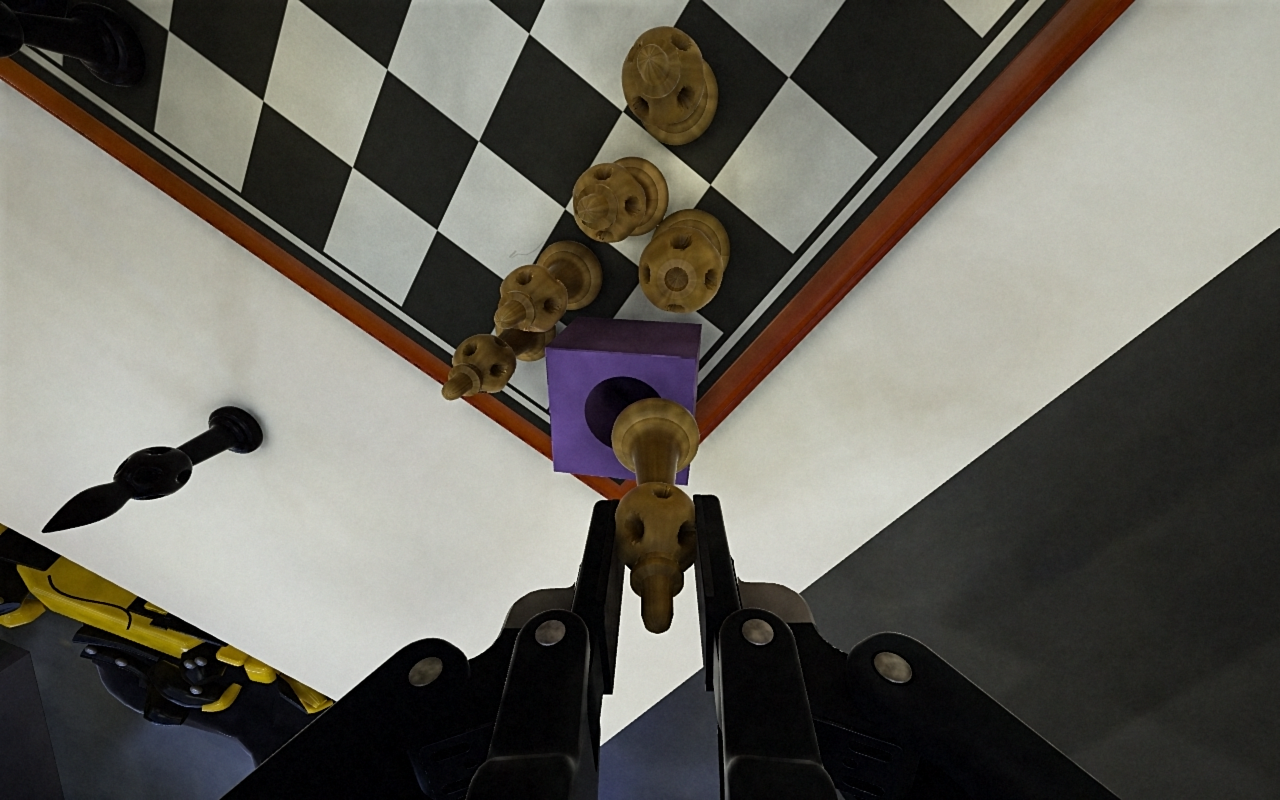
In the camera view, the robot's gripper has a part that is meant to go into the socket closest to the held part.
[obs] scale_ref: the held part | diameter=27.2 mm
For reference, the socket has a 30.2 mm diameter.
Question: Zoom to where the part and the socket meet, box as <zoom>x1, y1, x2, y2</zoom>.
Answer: <zoom>380, 290, 850, 760</zoom>
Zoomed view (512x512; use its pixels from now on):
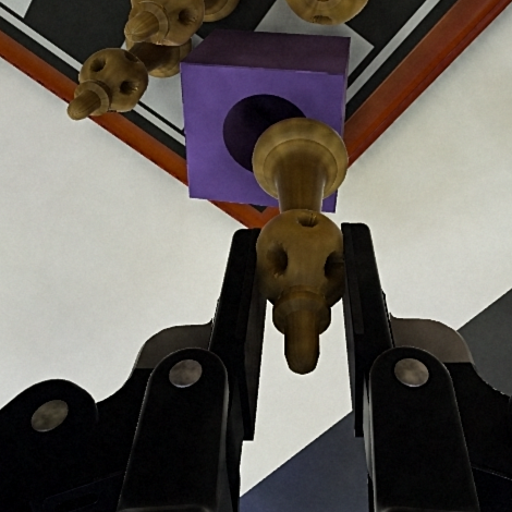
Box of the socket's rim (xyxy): [222, 94, 312, 176]
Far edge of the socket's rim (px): [255, 173]
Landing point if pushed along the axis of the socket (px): [307, 127]
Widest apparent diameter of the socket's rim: 91 px
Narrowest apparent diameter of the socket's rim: 80 px
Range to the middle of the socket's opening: 17.2 cm
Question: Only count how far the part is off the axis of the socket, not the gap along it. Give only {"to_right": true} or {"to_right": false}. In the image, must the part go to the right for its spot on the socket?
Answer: {"to_right": false}
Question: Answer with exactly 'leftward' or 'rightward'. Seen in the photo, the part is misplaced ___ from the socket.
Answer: rightward
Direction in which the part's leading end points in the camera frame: [0.02, -0.48, 0.87]
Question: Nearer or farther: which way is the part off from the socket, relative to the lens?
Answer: Nearer
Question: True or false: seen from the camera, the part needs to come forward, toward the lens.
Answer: False
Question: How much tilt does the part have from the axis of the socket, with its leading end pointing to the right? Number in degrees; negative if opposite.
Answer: -9
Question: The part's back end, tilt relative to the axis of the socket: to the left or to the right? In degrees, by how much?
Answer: Right, 9 degrees
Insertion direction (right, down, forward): [0.16, -0.42, 0.90]
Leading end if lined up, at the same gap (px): [255, 165]
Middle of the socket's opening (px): [267, 136]
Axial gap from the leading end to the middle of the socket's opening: 19.4 mm
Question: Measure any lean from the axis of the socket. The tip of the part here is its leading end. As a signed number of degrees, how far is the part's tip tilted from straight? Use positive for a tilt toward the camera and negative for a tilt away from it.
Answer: +2°
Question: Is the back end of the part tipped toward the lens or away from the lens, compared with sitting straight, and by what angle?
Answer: Away from the lens, 2°
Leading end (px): [299, 156]
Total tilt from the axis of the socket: 9 degrees
